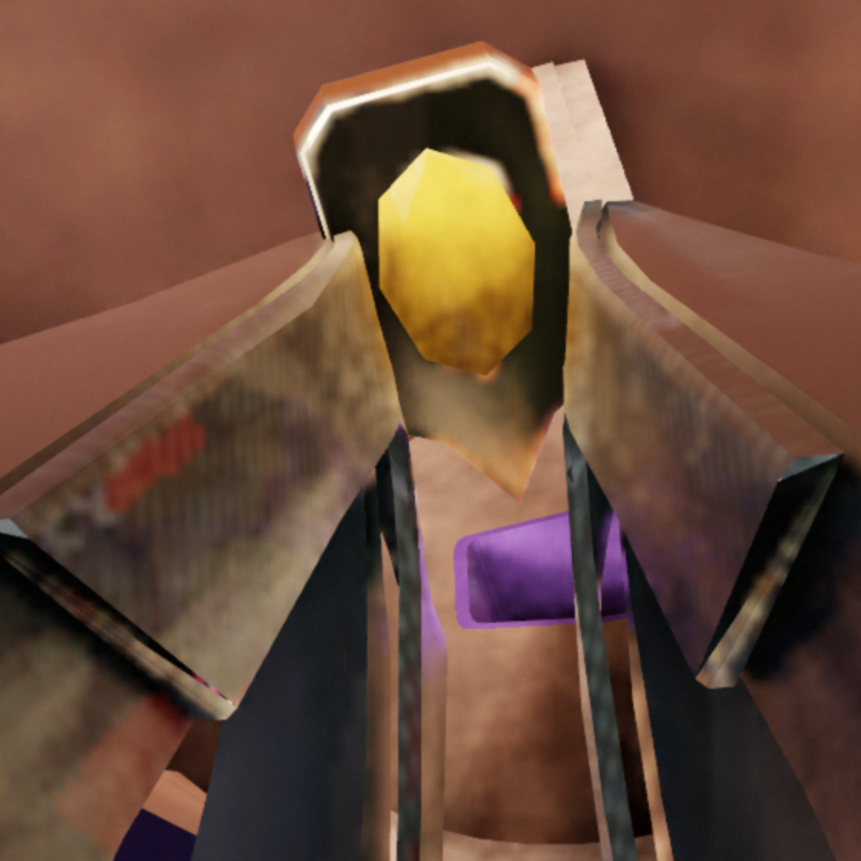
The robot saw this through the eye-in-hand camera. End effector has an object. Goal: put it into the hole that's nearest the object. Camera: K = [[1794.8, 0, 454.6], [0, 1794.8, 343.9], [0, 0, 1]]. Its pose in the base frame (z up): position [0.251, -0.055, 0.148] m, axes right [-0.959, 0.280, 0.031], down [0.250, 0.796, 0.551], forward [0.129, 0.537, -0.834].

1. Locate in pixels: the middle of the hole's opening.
[616, 557]
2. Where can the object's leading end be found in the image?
[516, 492]
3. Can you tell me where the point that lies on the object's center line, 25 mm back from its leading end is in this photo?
[407, 69]
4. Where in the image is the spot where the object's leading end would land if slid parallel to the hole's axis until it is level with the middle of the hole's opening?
[553, 599]
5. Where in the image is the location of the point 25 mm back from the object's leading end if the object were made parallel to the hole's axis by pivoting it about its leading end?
[376, 91]
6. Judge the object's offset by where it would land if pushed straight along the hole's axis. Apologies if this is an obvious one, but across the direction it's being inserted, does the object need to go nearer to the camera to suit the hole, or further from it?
further
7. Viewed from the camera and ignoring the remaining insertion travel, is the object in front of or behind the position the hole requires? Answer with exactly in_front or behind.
in_front
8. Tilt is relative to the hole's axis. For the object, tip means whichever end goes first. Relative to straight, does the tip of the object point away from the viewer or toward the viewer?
toward
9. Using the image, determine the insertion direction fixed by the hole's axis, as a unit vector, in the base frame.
[0.00, 1.00, 0.00]
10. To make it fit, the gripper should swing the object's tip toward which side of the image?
Right
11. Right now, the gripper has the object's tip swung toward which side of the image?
Left
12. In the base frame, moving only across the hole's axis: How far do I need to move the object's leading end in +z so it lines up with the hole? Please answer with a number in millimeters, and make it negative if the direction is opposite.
-2.3
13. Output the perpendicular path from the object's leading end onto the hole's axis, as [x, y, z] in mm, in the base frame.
[-3.9, 0.0, -2.3]
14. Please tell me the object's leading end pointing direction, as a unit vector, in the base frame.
[0.06, 1.00, 0.07]
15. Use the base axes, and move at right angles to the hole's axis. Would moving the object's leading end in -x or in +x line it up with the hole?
-x
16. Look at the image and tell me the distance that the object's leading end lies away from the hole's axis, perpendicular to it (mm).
4.5 mm
